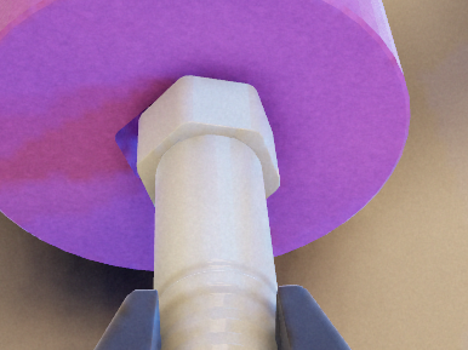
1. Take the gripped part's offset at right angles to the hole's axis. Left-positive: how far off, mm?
-3 mm

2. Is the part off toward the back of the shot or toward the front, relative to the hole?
Toward the front

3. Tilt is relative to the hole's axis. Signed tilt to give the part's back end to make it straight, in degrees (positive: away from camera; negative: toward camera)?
+9°

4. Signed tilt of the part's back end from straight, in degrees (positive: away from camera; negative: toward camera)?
-9°
